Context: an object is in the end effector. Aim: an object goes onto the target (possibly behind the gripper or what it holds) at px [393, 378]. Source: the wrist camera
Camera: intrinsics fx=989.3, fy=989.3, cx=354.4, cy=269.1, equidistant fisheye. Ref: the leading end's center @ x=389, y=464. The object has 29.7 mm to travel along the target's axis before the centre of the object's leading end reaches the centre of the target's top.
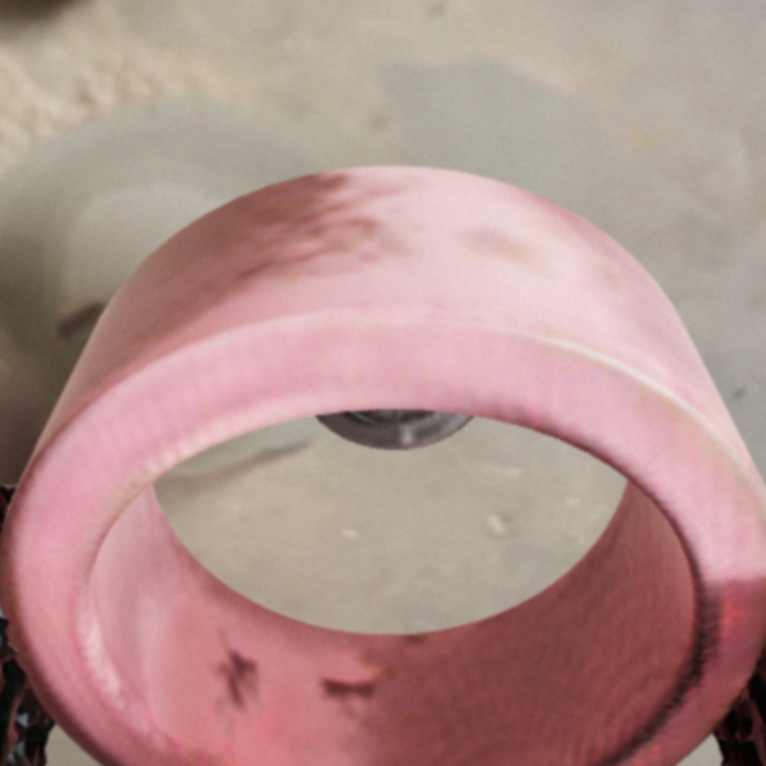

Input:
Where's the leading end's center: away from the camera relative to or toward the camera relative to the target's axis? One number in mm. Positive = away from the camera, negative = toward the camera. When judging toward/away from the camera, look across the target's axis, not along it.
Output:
-10.4
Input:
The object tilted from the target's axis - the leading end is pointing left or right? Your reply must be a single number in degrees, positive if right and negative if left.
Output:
-1.3
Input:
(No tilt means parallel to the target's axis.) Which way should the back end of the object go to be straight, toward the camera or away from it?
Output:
Away from the camera, by 4.3°.
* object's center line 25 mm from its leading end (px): x=390, y=632
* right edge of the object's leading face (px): x=697, y=462
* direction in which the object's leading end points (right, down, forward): [0.03, -0.44, 0.90]
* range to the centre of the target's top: 13.9 cm
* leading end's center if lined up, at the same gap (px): x=389, y=530
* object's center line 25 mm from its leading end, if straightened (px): x=383, y=645
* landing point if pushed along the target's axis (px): x=393, y=316
